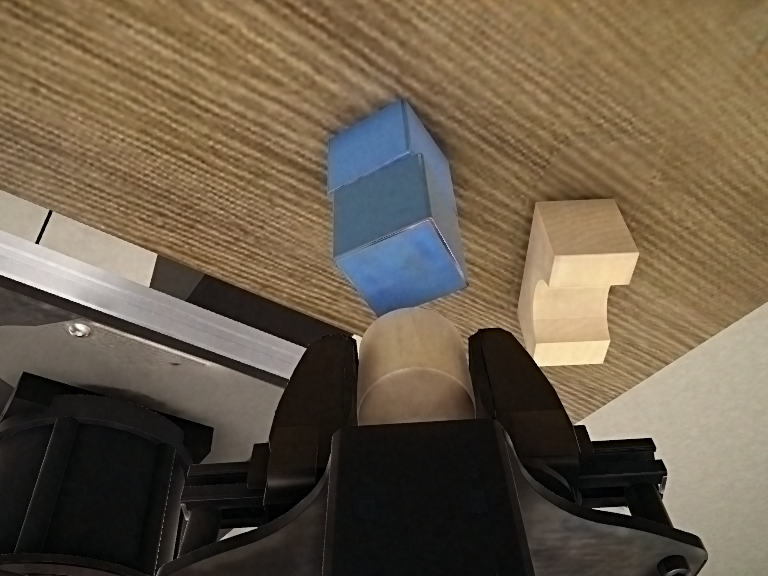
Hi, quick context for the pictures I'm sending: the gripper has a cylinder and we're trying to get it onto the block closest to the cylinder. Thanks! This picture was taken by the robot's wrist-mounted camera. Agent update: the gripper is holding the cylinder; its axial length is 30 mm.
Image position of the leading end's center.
(411, 353)
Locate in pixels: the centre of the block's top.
(403, 273)
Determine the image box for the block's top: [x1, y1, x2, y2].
[329, 217, 473, 321]
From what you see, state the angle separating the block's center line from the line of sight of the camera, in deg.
45°
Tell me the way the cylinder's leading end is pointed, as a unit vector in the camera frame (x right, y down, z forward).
[-0.01, -0.45, 0.89]
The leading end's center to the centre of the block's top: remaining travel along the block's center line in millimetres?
15.4 mm
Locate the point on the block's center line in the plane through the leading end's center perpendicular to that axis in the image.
(407, 314)
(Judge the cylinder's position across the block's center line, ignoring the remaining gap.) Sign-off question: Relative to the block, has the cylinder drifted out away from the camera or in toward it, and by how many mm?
Out away from the camera, 16.2 mm
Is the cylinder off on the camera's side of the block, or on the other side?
the other side
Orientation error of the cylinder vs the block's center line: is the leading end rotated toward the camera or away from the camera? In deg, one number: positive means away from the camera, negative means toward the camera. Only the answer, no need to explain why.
20
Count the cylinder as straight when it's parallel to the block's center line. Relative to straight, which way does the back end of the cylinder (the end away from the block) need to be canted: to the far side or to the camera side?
Far side
